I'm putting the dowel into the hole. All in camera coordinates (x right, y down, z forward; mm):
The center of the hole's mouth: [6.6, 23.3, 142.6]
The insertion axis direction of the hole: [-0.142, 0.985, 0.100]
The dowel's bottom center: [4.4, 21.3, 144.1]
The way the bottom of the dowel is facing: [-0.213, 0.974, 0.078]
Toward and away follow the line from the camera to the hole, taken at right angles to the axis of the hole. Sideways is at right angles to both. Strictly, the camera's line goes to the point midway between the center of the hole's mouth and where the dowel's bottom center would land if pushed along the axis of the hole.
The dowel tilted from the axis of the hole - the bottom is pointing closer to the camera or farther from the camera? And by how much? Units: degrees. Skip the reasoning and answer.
Closer, 2°
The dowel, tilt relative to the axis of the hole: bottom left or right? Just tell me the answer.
Left
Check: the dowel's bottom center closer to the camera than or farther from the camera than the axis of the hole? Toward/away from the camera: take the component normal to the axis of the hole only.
Farther
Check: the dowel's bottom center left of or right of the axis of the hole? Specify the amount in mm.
Left, 2.5 mm
